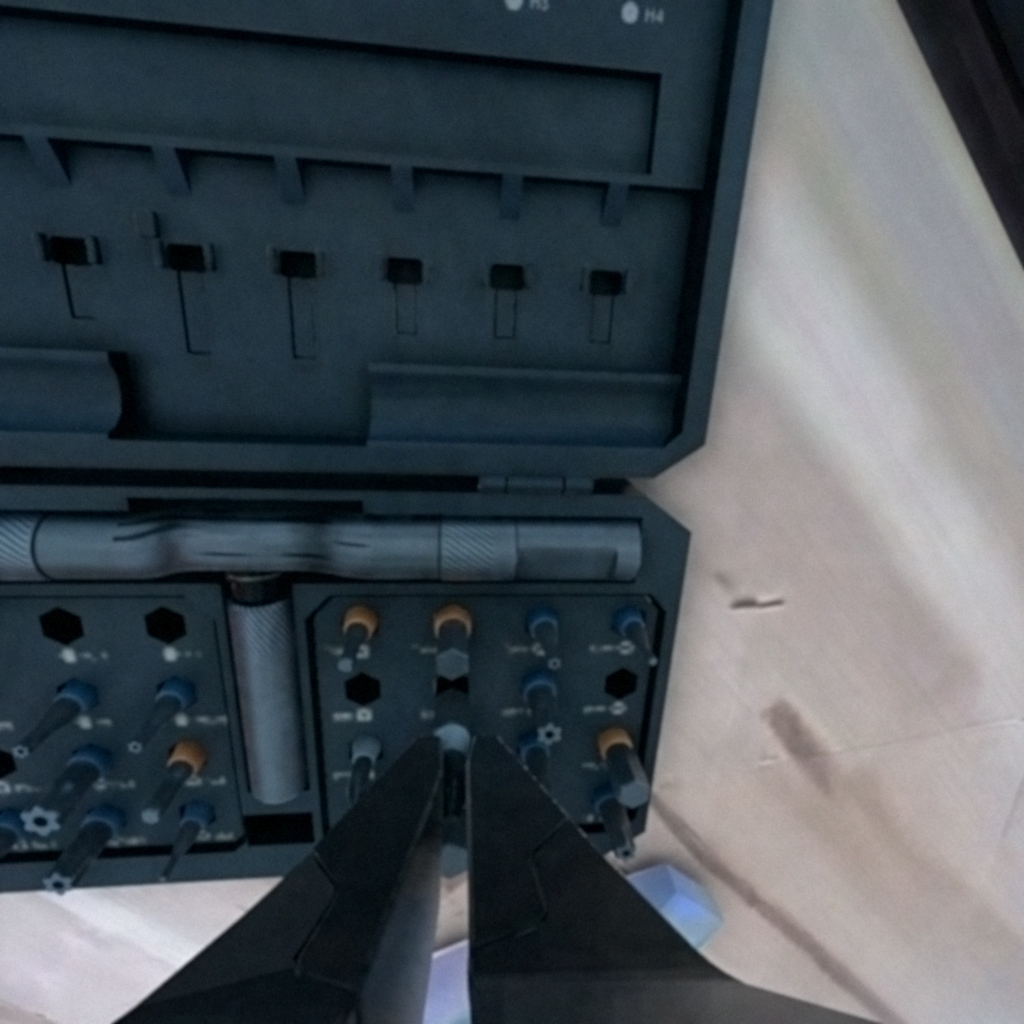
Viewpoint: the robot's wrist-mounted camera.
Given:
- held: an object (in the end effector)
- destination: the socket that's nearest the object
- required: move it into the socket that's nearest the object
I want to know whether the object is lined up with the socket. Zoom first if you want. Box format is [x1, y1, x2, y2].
[320, 510, 610, 800]
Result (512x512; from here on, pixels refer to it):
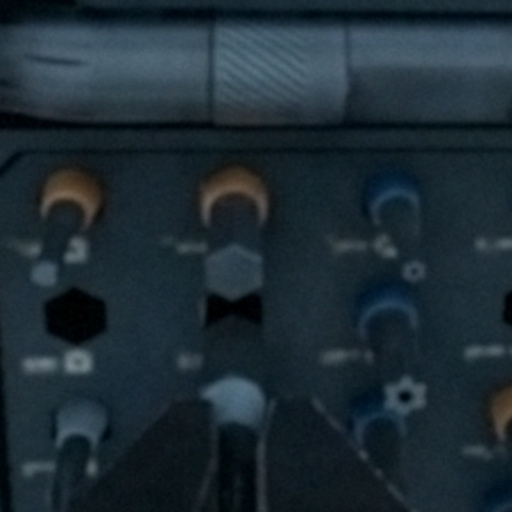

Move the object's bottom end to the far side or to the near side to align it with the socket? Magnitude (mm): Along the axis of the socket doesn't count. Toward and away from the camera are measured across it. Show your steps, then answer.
Leading end at (233, 339), socket at (233, 313)
Gap along the axis ≈ 8.6 mm
Pushed straight in, it lands at (234, 291)
Its miss has a component of 22.0 px to the near side
Scale that way ≈ 7.37 px/mm
Offset = 22.0 / 7.37 = 3.0 mm
Answer: Far side, 3.0 mm
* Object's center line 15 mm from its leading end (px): (232, 446)
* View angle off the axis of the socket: 36 degrees
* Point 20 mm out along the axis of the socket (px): (231, 441)
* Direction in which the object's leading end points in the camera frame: [-0.10, -0.32, 0.94]
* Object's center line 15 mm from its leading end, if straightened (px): (231, 444)
